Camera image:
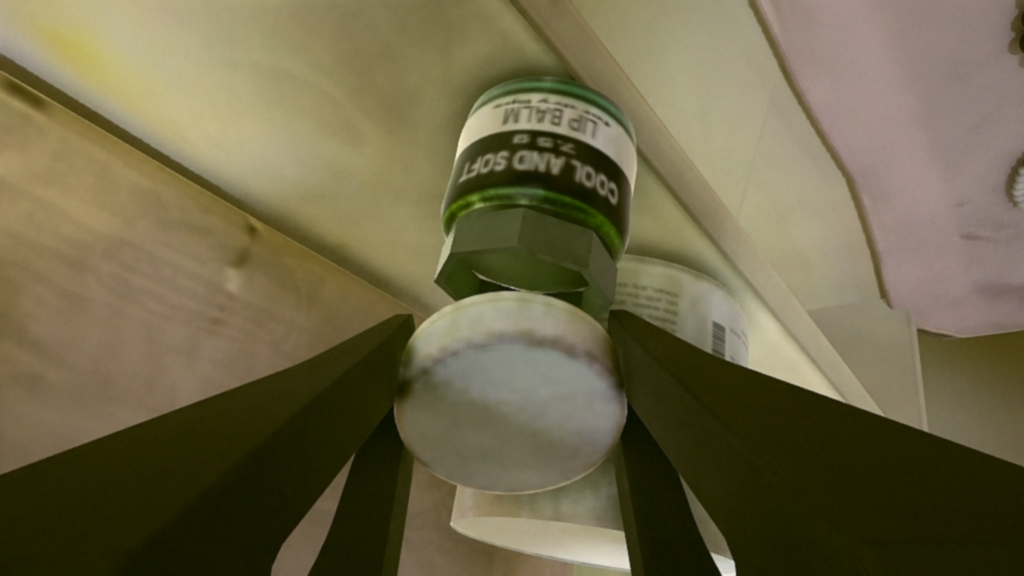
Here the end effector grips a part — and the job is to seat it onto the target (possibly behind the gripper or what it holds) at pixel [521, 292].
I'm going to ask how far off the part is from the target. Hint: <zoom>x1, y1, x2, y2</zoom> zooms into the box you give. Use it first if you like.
<zoom>310, 140, 710, 540</zoom>
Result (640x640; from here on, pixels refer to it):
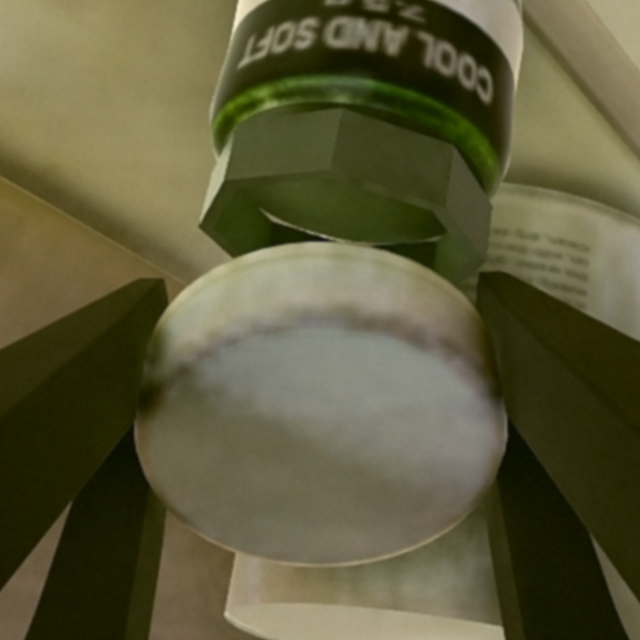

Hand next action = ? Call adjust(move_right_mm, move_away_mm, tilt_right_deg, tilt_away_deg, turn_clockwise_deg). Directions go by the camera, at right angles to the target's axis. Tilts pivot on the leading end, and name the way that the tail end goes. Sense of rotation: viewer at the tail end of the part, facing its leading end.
adjust(-0.6, -3.7, -7, 27, 0)

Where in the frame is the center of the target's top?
(339, 244)

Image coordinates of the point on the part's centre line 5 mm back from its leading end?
(320, 420)

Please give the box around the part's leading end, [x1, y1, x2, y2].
[145, 239, 497, 497]

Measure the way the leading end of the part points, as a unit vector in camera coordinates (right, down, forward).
[0.00, -0.60, 0.80]

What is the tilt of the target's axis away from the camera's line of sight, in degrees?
64°

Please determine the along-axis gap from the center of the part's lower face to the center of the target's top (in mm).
12.4 mm

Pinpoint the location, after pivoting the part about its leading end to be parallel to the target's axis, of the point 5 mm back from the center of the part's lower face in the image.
(311, 432)

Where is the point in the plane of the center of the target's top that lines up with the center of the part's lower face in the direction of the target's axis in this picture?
(342, 261)

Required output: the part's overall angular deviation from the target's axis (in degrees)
28°
